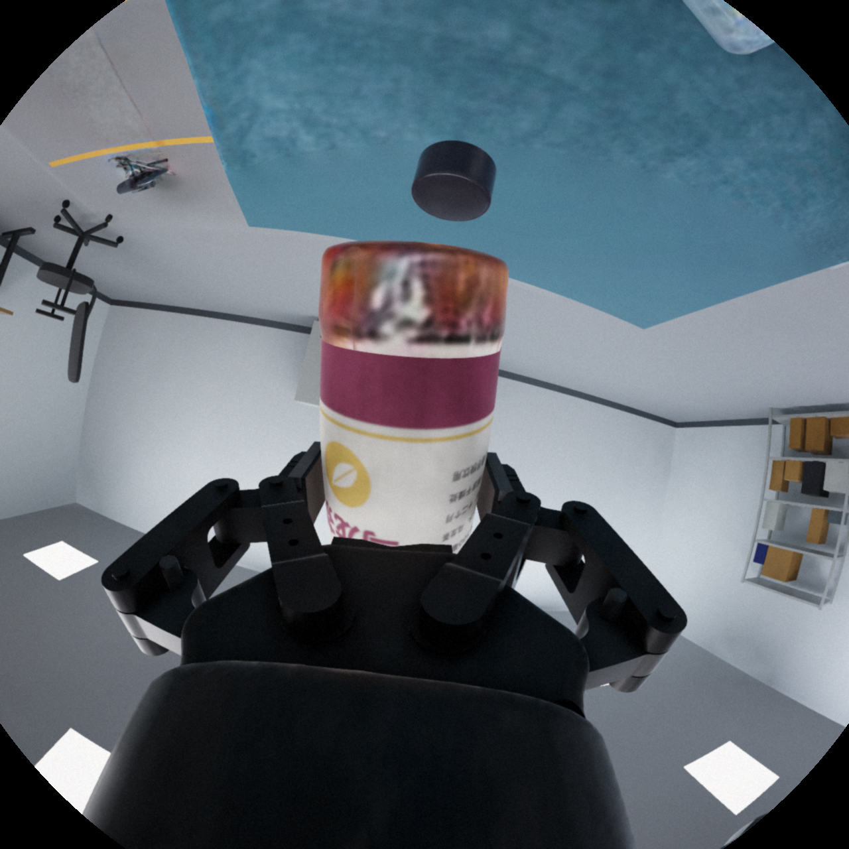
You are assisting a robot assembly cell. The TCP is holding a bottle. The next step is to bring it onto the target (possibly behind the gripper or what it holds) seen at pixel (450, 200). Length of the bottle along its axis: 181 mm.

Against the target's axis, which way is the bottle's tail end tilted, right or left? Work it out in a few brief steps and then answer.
Leading end at [416, 247]
50 mm back along its center line: [406, 386]
If it were straight, that would be at [382, 389]
The difference has a component of 22.3 px right
At about 2.97 px/mm, that's 22.3 / 2.97 = 7.5 mm
Its tail end leans asin(7.5 / 50) = 9° that way, so its leading end points left
Final answer: Right
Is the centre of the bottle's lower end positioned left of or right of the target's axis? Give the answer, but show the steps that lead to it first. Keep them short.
Leading end at [416, 247], target at [450, 200]
Gap along the axis ≈ 25.8 mm
Pushed straight on, it lands at [430, 192]
Its miss has a component of 20.5 px left
Scale that way ≈ 2.71 px/mm
Offset = 20.5 / 2.71 = 7.6 mm
Final answer: Left
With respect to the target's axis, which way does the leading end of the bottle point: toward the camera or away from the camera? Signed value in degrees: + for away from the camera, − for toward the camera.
-26
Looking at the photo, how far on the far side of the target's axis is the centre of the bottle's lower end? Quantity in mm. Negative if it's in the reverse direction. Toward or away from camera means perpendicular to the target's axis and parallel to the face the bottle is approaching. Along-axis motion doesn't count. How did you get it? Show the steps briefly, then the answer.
Leading end at [416, 247], target at [450, 200]
Gap along the axis ≈ 25.8 mm
Pushed straight on, it lands at [430, 192]
Its miss has a component of 2.5 px toward the camera
Scale that way ≈ 1.61 px/mm
Offset = 2.5 / 1.61 = 1.6 mm
Final answer: -1.6
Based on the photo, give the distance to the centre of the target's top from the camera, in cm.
14.2 cm
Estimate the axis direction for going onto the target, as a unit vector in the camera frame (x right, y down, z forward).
[0.20, -0.98, 0.06]
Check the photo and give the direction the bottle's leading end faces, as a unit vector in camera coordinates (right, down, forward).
[0.08, -0.91, -0.40]
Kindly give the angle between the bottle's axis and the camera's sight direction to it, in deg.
86
